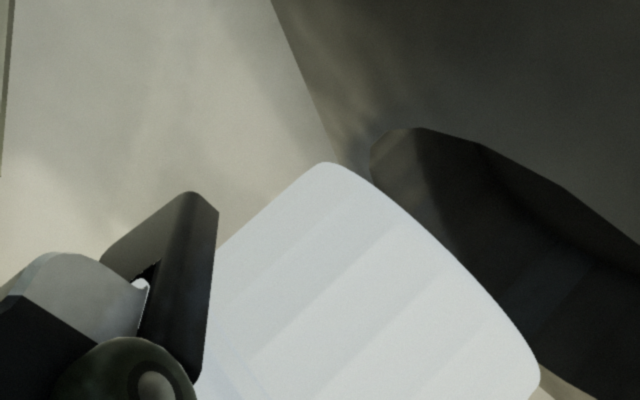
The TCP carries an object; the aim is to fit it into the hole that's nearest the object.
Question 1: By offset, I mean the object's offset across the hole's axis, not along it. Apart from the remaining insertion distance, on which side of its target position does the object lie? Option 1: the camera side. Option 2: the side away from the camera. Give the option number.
2

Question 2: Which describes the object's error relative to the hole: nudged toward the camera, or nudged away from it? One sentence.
It's nudged away from the camera.

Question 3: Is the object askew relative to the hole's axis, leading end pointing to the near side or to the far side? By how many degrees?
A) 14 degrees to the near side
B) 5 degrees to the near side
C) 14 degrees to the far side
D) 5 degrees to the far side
B

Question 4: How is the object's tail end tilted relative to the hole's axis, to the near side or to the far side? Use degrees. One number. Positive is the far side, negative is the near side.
5

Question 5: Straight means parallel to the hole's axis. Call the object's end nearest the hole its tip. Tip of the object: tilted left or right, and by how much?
Right by 2°

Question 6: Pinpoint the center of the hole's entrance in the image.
(506, 278)

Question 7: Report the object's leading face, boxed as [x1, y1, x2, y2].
[323, 157, 546, 378]

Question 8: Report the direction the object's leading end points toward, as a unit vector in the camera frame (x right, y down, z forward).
[0.73, -0.67, 0.10]

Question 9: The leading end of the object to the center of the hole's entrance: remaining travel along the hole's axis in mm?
3 mm

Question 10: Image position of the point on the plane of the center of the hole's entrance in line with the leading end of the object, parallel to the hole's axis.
(430, 252)
